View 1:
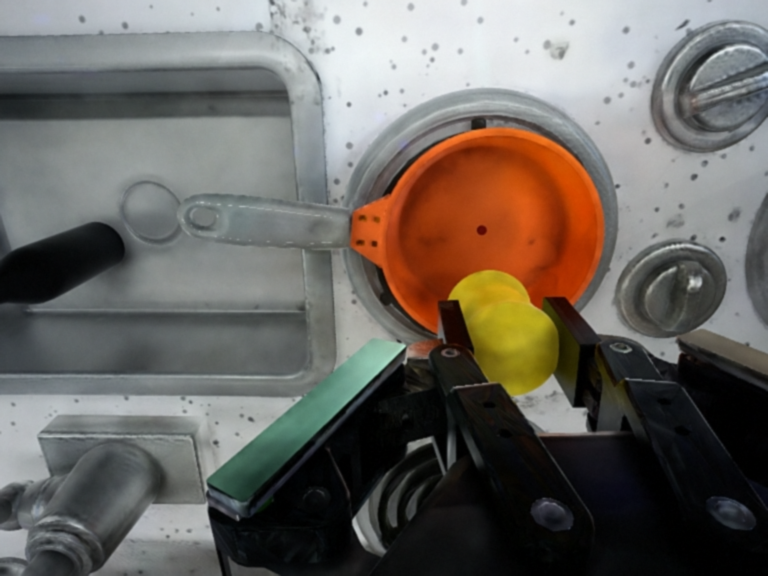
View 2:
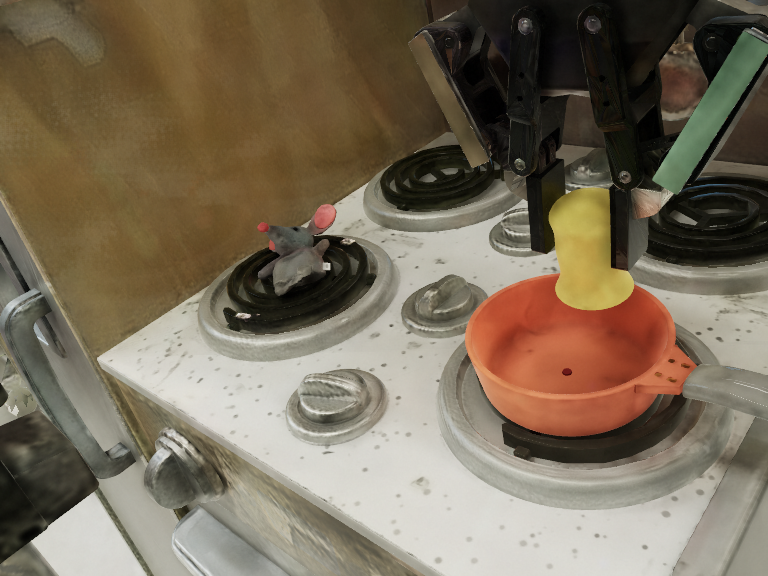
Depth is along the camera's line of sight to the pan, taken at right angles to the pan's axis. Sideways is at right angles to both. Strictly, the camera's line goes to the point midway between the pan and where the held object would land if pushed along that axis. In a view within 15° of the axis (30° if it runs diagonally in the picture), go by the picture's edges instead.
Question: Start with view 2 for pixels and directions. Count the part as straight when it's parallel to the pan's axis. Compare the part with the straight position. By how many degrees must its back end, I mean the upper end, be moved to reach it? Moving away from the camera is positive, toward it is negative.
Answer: +5°
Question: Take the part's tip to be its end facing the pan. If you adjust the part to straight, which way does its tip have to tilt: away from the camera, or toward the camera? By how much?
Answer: Toward the camera, 5 degrees
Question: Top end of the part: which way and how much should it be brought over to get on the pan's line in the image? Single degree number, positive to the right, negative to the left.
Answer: 2°
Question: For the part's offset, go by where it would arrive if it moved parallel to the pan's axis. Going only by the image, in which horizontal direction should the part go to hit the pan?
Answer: Leftward
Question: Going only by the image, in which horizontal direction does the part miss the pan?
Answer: Rightward
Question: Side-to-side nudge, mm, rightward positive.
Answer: -13.2 mm
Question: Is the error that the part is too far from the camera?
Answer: Yes
